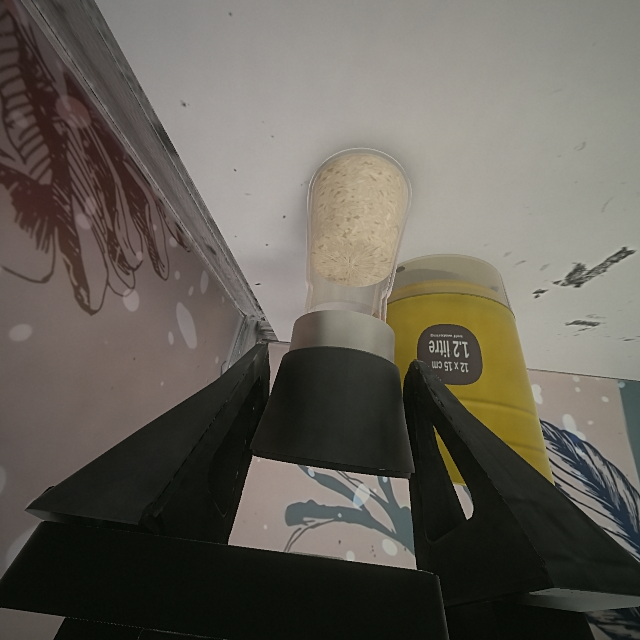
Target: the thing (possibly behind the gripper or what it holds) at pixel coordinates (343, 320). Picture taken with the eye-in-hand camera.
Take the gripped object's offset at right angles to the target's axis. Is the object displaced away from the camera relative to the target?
No
